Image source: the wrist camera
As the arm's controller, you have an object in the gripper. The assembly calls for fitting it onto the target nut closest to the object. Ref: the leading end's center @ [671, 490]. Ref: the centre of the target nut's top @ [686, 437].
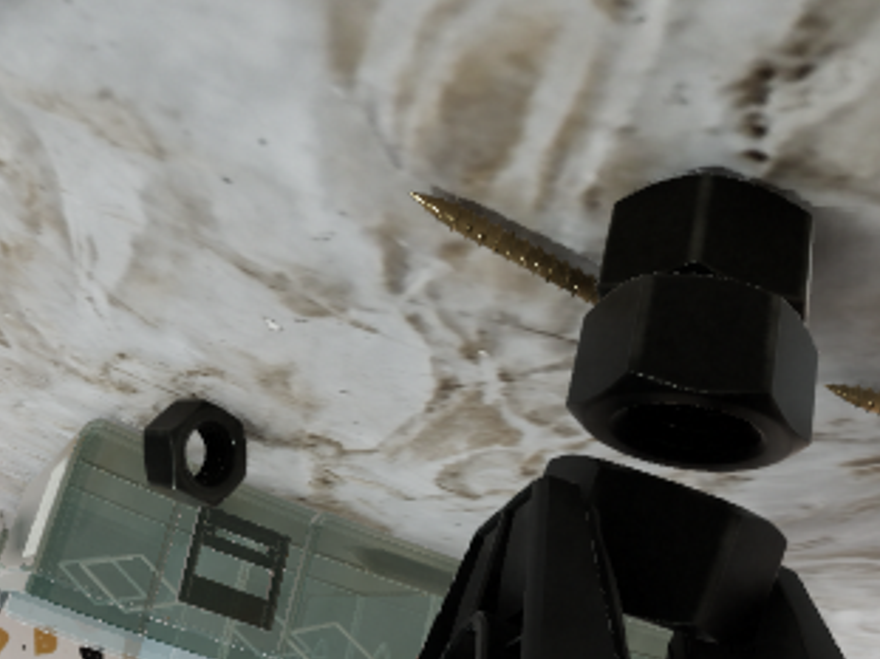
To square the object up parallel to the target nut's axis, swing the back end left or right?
right
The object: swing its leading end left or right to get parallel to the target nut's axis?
left
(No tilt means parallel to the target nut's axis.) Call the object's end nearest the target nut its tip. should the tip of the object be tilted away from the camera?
yes
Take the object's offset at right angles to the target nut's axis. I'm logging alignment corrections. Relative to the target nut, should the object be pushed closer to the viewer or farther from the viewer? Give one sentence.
It should be pushed closer to the viewer.
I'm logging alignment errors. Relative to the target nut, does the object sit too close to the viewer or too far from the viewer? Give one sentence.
It sits too far from the viewer.
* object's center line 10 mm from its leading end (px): [636, 590]
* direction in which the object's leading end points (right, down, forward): [0.34, -0.91, 0.25]
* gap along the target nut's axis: 5.0 mm
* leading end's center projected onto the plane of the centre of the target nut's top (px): [679, 441]
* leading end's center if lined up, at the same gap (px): [679, 486]
